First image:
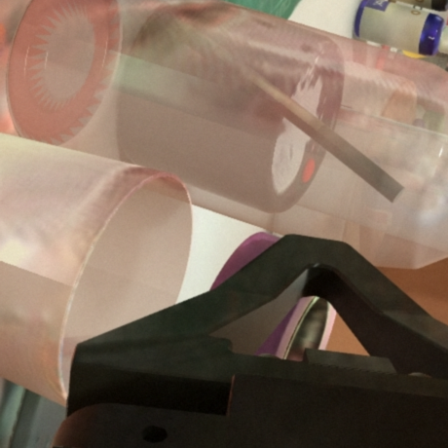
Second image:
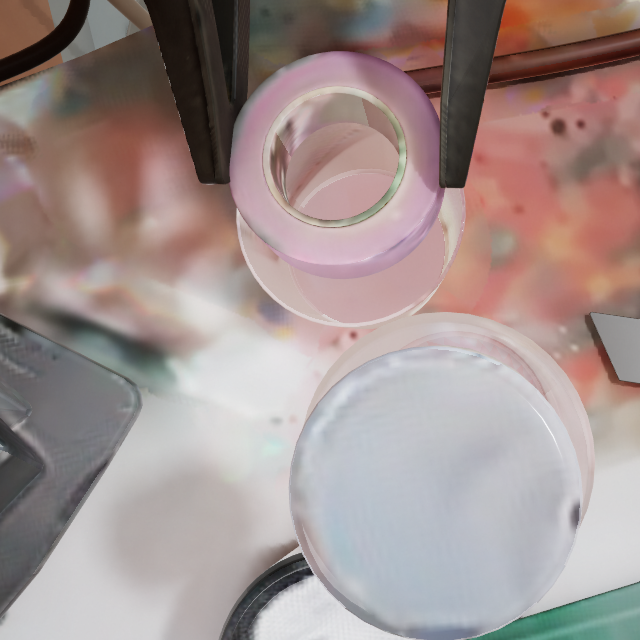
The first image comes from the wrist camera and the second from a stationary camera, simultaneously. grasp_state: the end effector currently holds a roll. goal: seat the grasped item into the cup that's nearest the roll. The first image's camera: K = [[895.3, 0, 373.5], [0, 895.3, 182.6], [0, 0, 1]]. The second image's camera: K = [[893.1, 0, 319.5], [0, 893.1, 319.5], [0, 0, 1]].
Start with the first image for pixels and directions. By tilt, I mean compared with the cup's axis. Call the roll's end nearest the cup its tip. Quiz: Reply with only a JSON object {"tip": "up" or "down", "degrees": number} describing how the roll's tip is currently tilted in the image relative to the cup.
{"tip": "up", "degrees": 2}
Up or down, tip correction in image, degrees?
Down 2°
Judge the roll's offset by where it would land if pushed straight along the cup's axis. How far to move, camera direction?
2.3 mm away from the camera.
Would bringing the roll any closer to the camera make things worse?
Yes
